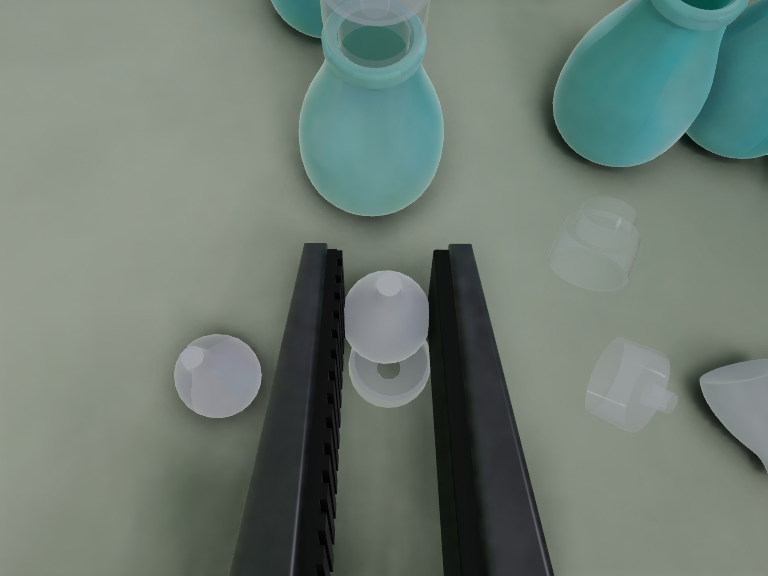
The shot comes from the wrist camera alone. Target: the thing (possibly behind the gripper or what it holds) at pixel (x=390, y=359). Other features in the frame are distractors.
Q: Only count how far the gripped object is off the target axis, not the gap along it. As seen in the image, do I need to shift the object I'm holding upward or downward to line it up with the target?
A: downward

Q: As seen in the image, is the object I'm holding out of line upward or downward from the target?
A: upward

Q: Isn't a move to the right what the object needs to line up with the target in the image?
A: Yes

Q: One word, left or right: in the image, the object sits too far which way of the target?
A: left
